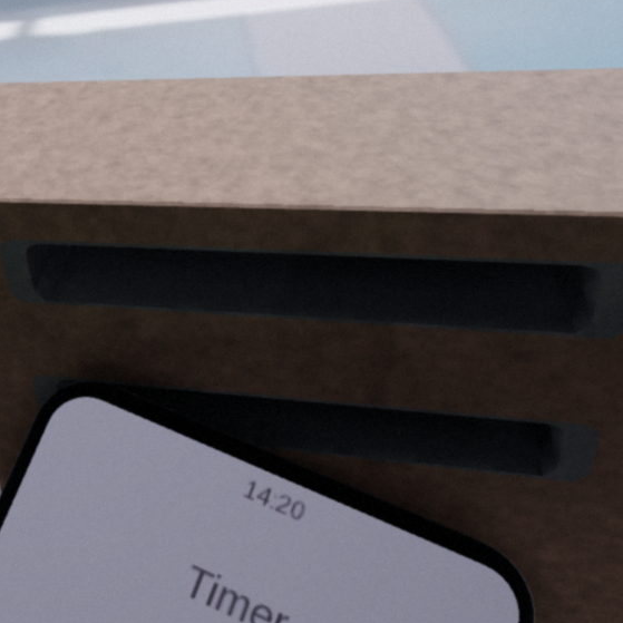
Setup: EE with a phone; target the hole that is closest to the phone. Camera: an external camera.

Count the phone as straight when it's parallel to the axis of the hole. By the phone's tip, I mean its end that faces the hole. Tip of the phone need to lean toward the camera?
No
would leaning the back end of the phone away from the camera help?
no
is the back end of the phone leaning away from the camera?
yes
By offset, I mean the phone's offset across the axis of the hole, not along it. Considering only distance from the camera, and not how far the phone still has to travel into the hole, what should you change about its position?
Move it farther from the camera
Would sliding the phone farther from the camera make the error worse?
No
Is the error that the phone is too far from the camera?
No
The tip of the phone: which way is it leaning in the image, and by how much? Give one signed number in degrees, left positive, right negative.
-13°
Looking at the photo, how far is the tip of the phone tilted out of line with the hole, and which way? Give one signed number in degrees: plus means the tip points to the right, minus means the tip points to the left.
13°
